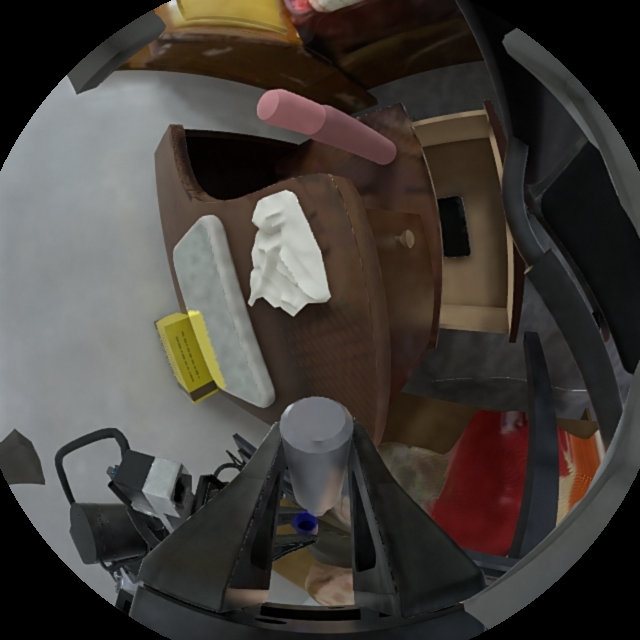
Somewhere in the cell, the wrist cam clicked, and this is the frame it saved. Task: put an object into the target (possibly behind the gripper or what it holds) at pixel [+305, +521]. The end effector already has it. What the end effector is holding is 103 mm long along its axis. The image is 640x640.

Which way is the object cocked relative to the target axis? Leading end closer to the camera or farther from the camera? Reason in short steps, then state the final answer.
Leading end at x=316, y=507
50 mm back along its center line: x=316, y=479
If it were straight, that would be at x=316, y=472
The difference has a component of 6.7 px closer to the camera
At about 1.6 px/mm, that's 6.7 / 1.6 = 4.2 mm
Its back end leans asin(4.2 / 50) = 5° that way, so its leading end points farther from the camera
Answer: Farther

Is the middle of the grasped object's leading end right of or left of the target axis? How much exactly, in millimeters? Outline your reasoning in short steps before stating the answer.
Leading end at x=316, y=507, target at x=305, y=521
Gap along the axis ≈ 26.6 mm
Pushed straight in, it lands at x=317, y=519
Its miss has a component of 11.3 px right
Scale that way ≈ 1.35 px/mm
Offset = 11.3 / 1.35 = 8.4 mm
Answer: 8.4 mm right

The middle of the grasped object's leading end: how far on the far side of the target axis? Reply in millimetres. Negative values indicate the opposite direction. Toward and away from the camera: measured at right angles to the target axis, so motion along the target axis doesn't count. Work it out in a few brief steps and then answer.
Leading end at x=316, y=507, target at x=305, y=521
Gap along the axis ≈ 26.6 mm
Pushed straight in, it lands at x=317, y=519
Its miss has a component of 1.3 px farther from the camera
Scale that way ≈ 1.14 px/mm
Offset = 1.3 / 1.14 = 1.1 mm
Answer: 1.1

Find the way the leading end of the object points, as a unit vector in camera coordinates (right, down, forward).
[0.00, 0.88, 0.47]

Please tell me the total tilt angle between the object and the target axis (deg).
5
